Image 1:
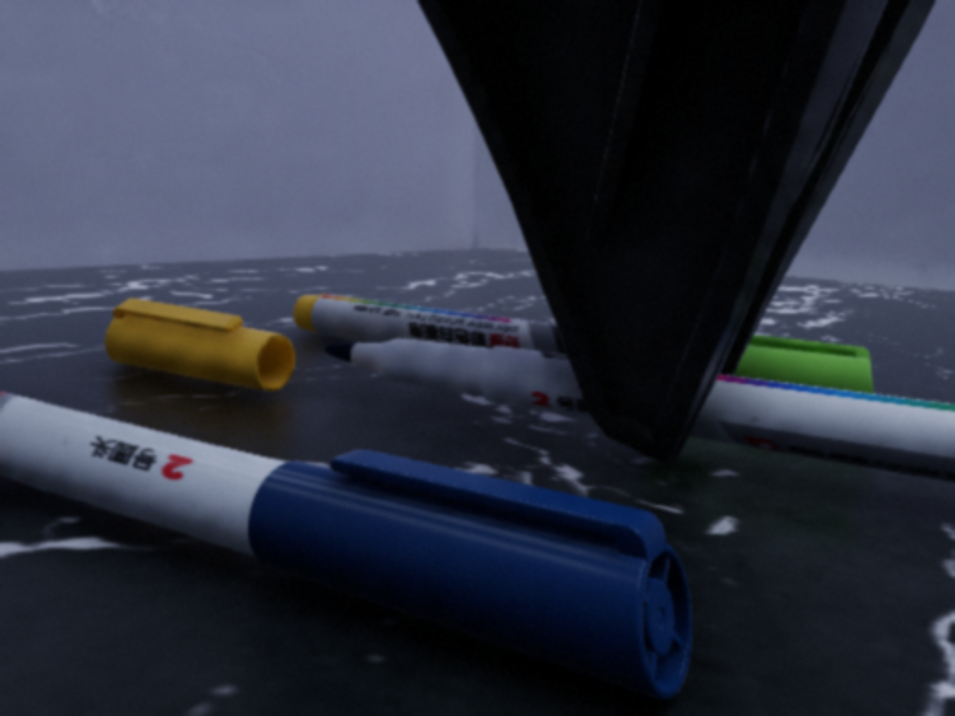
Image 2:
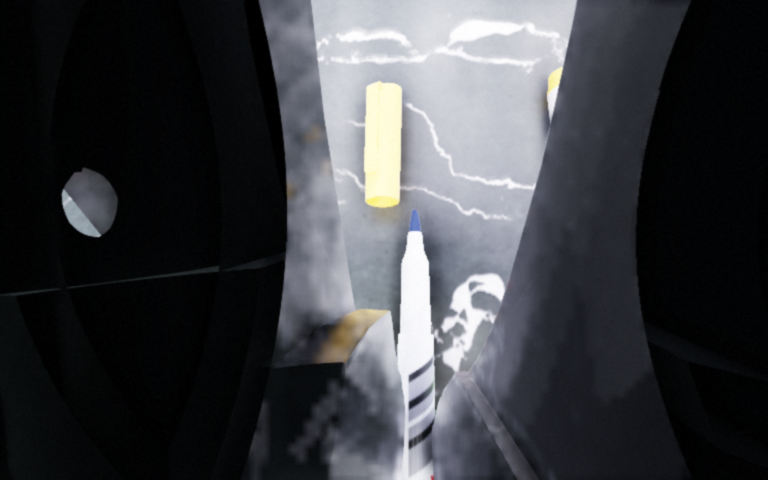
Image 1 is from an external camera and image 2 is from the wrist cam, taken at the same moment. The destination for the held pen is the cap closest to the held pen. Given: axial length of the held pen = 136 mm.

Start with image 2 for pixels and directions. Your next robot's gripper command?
Move the held pen 10.2 mm left and 2.3 mm away from the camera. Then guide it straight in.
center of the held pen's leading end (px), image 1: (325, 349)
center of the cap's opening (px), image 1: (276, 363)
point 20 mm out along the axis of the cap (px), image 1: (363, 379)
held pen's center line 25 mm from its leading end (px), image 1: (435, 365)
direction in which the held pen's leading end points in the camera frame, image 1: [-0.87, -0.12, 0.48]
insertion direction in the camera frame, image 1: [-0.86, -0.14, 0.48]
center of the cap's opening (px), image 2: (382, 202)
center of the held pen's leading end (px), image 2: (414, 209)
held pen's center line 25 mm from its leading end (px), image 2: (415, 291)
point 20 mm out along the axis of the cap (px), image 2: (381, 264)
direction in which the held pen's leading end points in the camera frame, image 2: [0.02, -0.97, 0.24]
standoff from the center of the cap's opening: 3.2 mm
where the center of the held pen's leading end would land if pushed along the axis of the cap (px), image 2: (414, 199)
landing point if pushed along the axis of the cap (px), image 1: (312, 346)
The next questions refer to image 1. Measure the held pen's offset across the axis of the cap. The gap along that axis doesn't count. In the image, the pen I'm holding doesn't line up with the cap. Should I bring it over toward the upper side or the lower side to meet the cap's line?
lower
